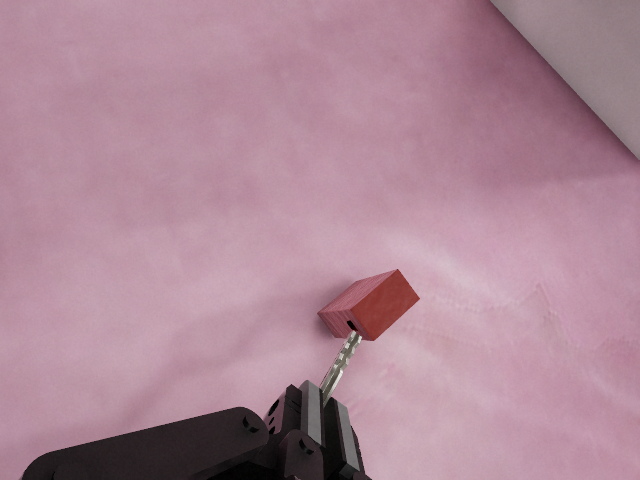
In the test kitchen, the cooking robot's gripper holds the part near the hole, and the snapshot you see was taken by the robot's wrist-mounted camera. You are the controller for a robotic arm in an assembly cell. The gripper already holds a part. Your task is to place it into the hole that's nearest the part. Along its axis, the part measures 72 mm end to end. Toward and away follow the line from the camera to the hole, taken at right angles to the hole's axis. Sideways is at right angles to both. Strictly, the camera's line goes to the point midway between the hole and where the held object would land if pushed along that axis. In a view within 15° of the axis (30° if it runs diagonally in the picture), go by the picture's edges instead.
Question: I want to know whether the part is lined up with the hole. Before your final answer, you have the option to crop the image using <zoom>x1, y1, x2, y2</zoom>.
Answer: <zoom>300, 280, 430, 410</zoom>
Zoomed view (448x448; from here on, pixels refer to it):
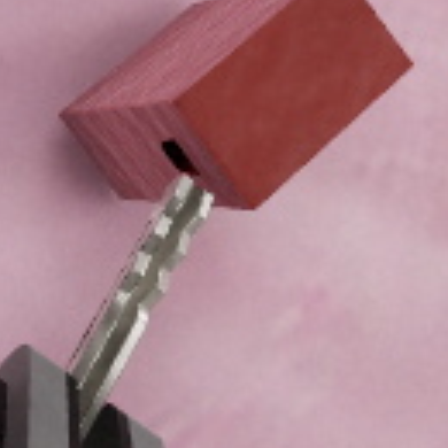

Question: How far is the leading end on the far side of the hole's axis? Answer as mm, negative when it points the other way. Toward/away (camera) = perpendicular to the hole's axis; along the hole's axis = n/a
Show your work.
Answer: Leading end at (192, 182), hole at (177, 157)
Gap along the axis ≈ 2.8 mm
Pushed straight in, it lands at (209, 168)
Its miss has a component of 16.7 px nearer to the camera
Scale that way ≈ 2.28 px/mm
Offset = 16.7 / 2.28 = 7.3 mm
=> -7.3

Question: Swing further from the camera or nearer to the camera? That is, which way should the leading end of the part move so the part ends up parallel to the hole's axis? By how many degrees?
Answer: 0 degrees

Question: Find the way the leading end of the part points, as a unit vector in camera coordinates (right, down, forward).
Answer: [0.51, -0.76, 0.41]

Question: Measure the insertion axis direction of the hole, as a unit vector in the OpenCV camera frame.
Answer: [0.75, -0.56, 0.35]

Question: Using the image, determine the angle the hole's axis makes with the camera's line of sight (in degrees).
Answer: 74 degrees

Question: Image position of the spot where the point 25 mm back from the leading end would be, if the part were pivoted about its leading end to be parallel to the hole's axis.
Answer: (37, 319)
